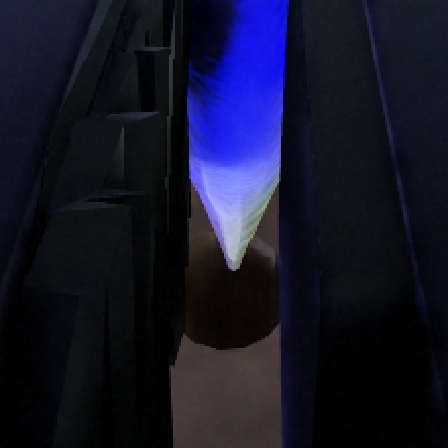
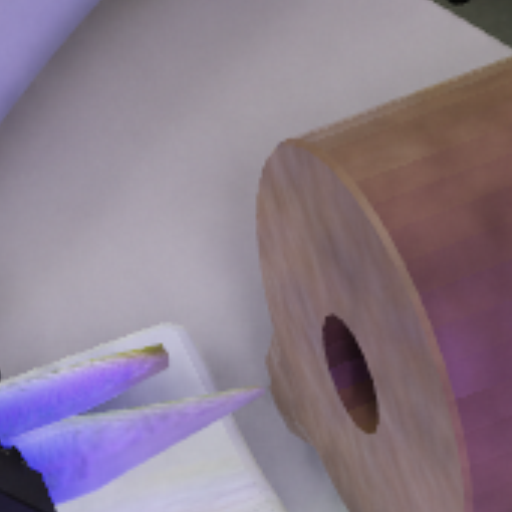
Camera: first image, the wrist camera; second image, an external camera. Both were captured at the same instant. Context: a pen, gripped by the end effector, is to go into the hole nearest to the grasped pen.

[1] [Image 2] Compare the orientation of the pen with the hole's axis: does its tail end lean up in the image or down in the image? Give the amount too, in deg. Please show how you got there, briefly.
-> Leading end at (263, 389)
20 mm back along its center line: (82, 454)
If it were straight, that would be at (83, 457)
The difference has a component of 2.9 px up in the image
At about 9.7 px/mm, that's 2.9 / 9.7 = 0.3 mm
Its tail end leans asin(0.3 / 20) = 1° that way, so its leading end points down in the image
=> Up, 1°

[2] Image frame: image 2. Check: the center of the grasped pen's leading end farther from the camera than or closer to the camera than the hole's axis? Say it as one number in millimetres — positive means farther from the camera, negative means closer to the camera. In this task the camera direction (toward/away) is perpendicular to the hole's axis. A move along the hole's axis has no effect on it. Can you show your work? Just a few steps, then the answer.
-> Image 2: leading end at (263, 389), hole at (349, 374)
Image 1: leading end at (234, 264), hole at (226, 288)
Let g be the gap along the axis, d the offset away from image 2's camera, and s the offset downward in image 2
s ≈ -1.8 mm
In image 2 it looks 8.7 mm out along the axis: 0.96 g + 0.29 d = 8.7
In image 1 it looks 0.8 mm across the axis (right is positive): 0.66 d - 0.75 s = 0.8
Solving: g = 9.3 mm, d = -0.8 mm
=> -0.8

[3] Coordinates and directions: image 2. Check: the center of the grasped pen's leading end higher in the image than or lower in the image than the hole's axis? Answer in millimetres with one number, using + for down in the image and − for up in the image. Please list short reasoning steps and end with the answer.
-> Leading end at (263, 389), hole at (349, 374)
Gap along the axis ≈ 9.3 mm
Pushed straight in, it lands at (346, 358)
Its miss has a component of 17.0 px up in the image
Scale that way ≈ 9.61 px/mm
Offset = 17.0 / 9.61 = 1.8 mm
=> -1.8
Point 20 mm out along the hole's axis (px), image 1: (223, 194)
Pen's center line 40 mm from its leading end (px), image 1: (237, 15)
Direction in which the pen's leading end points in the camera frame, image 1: [0.01, 0.60, 0.80]
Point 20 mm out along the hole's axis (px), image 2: (171, 442)
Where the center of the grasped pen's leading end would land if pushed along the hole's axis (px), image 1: (235, 303)

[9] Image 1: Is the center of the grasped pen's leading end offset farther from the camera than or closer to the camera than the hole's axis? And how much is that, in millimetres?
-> Closer, 1.8 mm

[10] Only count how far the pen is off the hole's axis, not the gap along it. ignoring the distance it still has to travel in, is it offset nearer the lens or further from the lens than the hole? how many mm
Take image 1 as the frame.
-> nearer the lens, 1.8 mm

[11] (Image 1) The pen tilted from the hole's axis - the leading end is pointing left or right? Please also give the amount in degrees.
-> Left, 1°

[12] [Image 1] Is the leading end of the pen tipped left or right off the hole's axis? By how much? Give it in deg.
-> Left, 1°
